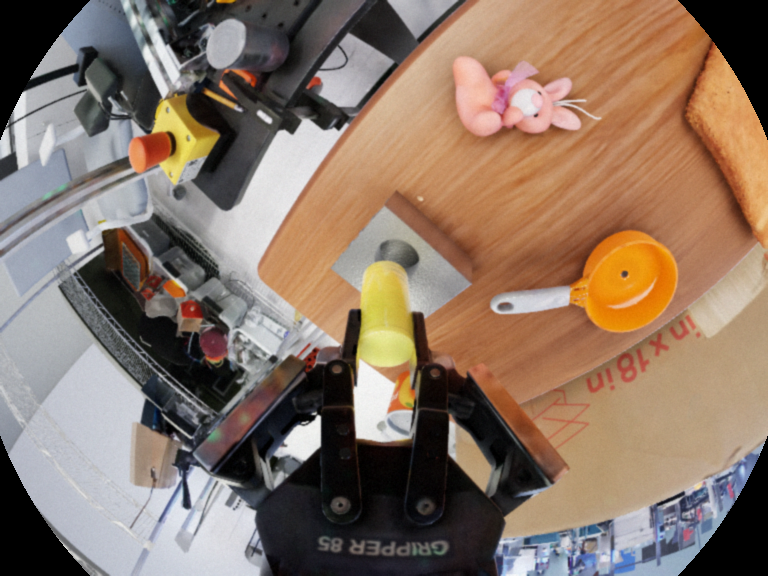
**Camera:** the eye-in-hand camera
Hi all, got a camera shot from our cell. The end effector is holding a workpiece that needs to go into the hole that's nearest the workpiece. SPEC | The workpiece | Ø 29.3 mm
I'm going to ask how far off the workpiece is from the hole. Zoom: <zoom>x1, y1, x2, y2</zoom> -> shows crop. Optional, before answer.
<zoom>300, 200, 480, 380</zoom>
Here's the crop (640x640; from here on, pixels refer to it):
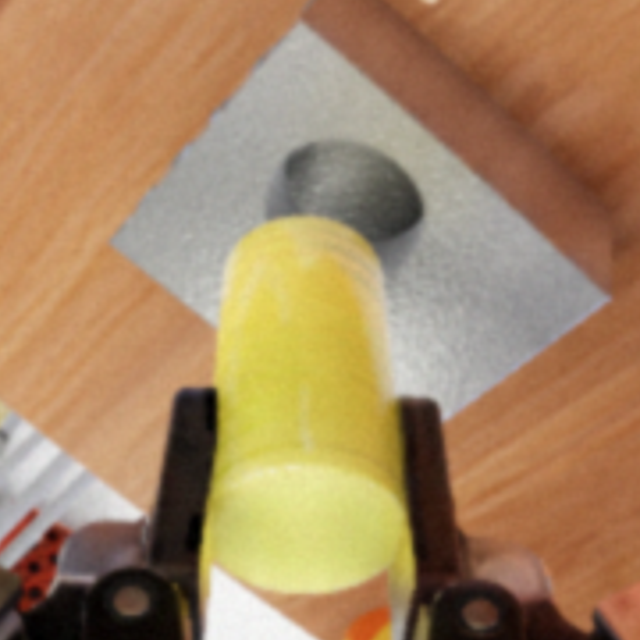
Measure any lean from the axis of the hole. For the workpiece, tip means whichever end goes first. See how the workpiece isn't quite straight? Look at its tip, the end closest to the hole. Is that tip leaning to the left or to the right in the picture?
Left
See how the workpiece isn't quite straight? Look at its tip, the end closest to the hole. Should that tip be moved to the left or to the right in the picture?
Right
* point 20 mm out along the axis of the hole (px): (320, 267)
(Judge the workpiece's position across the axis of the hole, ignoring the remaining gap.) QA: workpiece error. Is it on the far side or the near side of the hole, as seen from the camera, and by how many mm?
Far side, 6.5 mm
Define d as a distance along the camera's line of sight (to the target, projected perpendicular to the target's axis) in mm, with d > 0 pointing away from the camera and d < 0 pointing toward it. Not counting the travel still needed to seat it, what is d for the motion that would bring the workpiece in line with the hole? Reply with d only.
-6.5
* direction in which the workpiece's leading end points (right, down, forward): [0.00, -0.62, 0.78]
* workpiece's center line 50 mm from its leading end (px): (305, 484)
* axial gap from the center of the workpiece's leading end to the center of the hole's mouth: 16.8 mm
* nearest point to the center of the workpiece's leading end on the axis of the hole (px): (324, 258)
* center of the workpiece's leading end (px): (302, 280)
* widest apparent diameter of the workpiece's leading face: 159 px
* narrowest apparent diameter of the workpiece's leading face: 127 px
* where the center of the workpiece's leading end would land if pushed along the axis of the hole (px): (323, 234)
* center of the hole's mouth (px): (343, 213)
